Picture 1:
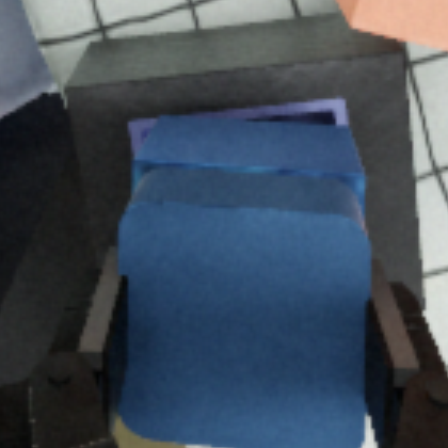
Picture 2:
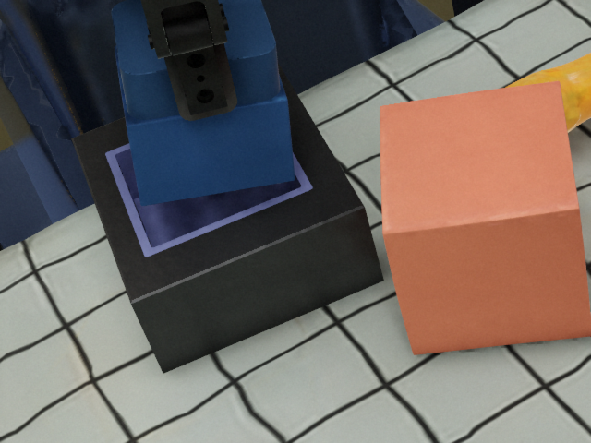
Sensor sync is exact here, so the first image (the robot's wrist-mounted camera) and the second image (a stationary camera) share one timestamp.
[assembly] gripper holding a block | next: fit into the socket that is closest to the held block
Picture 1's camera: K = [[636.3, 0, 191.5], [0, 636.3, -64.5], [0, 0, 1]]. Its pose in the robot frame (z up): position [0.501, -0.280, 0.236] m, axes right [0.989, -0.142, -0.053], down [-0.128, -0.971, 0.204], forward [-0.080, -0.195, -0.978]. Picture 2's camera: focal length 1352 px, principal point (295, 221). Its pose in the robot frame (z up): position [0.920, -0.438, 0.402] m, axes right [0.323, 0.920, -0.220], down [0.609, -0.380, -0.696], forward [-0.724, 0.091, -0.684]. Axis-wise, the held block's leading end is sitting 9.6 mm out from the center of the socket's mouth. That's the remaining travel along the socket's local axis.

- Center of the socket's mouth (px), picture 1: (248, 206)
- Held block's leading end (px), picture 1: (250, 213)
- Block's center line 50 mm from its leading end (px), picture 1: (241, 309)
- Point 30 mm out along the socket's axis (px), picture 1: (251, 270)
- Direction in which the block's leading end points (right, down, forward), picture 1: [0.14, -0.04, 0.99]
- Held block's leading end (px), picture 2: (208, 150)
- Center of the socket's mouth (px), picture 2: (204, 170)
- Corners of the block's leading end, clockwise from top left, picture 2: (127, 122), (269, 99), (295, 180), (140, 207)
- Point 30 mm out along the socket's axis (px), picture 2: (184, 115)
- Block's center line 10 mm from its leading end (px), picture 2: (205, 130)
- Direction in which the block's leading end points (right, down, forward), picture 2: [0.07, 0.79, 0.61]
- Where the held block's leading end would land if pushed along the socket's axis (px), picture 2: (214, 167)
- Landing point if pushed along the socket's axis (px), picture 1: (249, 195)

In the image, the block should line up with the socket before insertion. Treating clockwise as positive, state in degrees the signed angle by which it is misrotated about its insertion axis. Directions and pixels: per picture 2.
+8°

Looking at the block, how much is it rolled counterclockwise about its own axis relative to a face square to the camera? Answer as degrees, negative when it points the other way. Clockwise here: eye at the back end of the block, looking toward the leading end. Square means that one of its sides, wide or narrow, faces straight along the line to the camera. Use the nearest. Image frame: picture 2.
3

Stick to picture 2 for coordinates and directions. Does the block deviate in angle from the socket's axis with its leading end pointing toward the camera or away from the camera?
Toward

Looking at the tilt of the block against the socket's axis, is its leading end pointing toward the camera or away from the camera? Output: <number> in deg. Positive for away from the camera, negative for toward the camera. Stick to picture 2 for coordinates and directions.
-4

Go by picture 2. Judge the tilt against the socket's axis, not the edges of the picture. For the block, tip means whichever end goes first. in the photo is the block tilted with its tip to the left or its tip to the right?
left
